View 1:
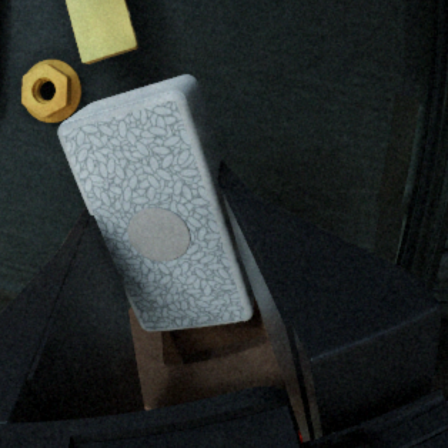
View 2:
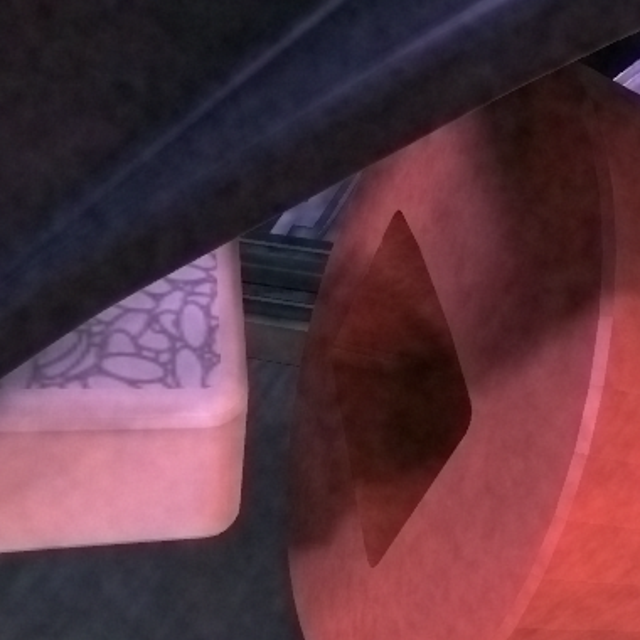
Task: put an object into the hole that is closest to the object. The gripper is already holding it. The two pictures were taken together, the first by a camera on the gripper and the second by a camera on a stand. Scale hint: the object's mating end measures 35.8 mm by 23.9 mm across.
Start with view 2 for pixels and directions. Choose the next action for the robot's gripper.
Swing the object's rear end 12.0° toward the top of the picture and 7.1° nearer to the camera, pivoting on its leading end. Twist it 11.7° anticlockwise, as seen from its rear end. Shift the object 1.6 mm toward the bottom of the picture and 0.7 mm further from the camera. Then push it straight in.
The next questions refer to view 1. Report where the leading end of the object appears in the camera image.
(202, 306)
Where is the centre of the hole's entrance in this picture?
(211, 329)
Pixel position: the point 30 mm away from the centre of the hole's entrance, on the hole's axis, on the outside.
(191, 277)
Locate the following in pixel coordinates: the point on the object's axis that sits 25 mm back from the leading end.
(179, 244)
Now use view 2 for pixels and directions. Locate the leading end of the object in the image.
(237, 326)
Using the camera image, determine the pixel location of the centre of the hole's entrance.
(386, 374)
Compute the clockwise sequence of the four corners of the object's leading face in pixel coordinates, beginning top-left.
(231, 115), (254, 403), (242, 534), (227, 280)
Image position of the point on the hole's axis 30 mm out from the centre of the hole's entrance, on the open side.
(86, 309)
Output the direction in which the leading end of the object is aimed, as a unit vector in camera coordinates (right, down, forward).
[0.94, -0.03, 0.35]
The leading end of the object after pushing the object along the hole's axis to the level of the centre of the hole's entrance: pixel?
(391, 361)
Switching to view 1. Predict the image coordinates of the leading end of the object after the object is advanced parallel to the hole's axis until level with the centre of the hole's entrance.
(213, 333)
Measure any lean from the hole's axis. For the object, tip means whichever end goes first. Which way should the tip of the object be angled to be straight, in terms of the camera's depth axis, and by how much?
Away from the camera, 13.9°
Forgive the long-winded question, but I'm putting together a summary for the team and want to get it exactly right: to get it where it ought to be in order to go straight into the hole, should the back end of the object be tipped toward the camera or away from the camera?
Toward
